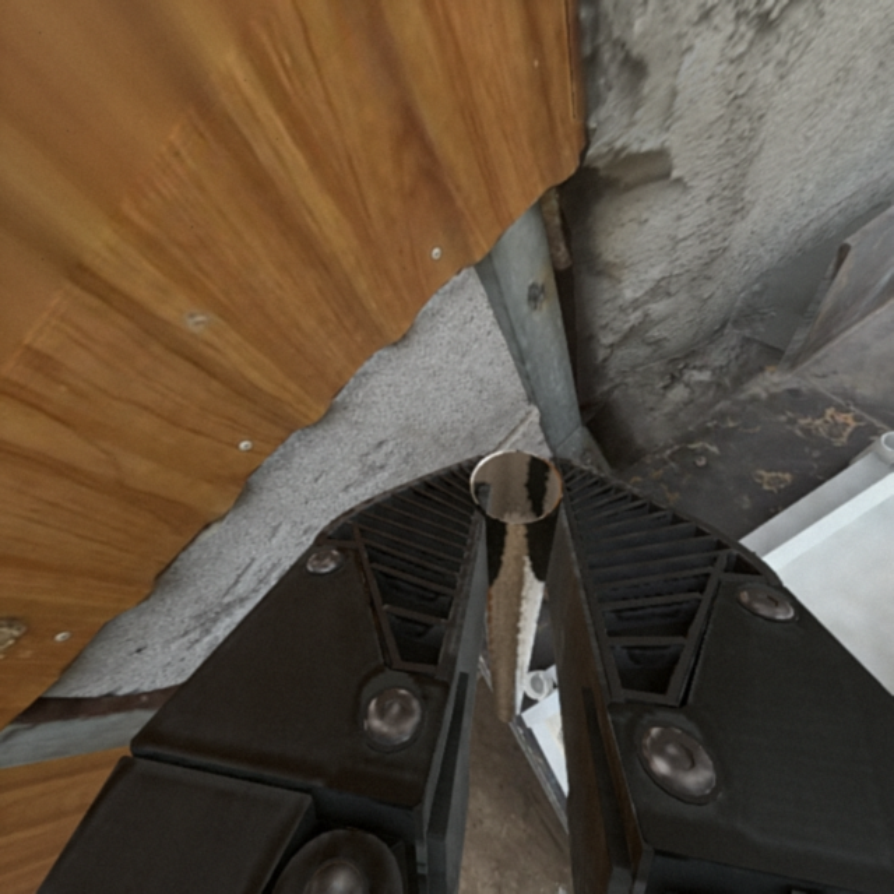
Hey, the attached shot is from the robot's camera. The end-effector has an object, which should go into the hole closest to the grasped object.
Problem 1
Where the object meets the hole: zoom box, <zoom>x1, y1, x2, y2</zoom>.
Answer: <zoom>430, 650, 570, 790</zoom>
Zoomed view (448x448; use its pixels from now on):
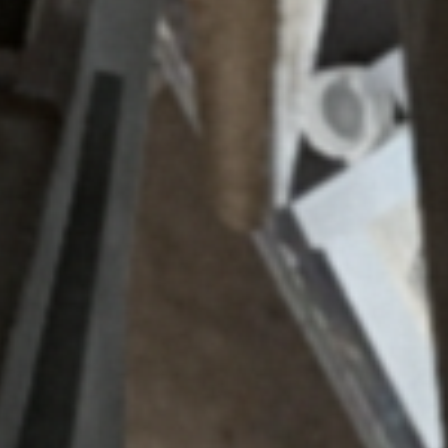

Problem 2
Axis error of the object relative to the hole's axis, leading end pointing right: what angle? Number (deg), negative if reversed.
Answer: -13

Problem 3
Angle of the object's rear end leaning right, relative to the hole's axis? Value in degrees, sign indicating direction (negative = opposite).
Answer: 13

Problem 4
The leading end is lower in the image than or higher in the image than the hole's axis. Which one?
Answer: lower

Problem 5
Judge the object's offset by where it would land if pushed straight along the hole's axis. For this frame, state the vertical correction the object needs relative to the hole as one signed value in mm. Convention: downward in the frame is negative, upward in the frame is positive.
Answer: +6.3 mm

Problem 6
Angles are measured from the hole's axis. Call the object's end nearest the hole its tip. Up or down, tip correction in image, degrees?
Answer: Up 13°

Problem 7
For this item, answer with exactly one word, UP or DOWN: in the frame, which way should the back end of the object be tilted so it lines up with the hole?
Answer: DOWN
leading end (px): [245, 182]
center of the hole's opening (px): [334, 112]
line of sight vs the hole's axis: 9°
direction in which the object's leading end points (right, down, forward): [0.11, 0.66, 0.74]

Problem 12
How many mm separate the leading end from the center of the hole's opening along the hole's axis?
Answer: Unclear from nearly end-on: about 88 to 129 mm. A look from the side would help.
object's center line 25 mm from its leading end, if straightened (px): [216, 196]
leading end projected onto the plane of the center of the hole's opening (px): [336, 139]
